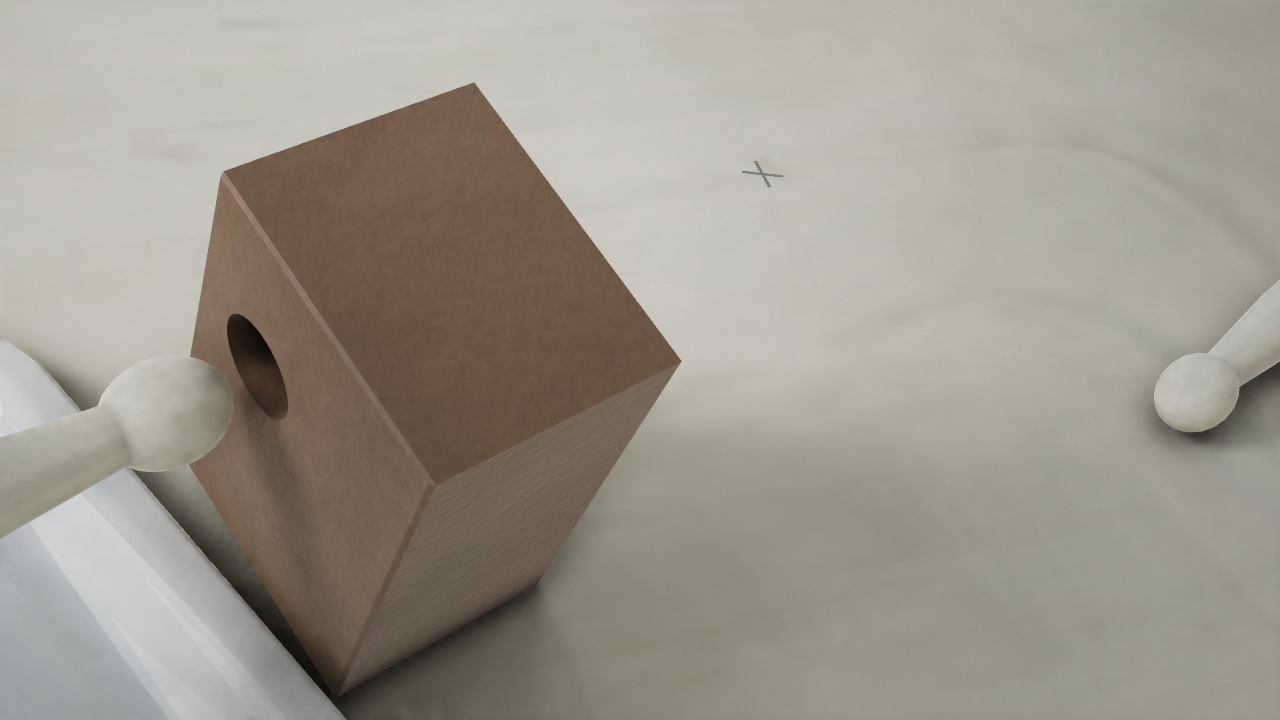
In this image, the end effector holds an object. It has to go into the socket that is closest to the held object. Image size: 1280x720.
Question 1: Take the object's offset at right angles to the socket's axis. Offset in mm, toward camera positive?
-5 mm

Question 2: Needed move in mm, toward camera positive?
5 mm

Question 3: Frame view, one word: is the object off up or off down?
down
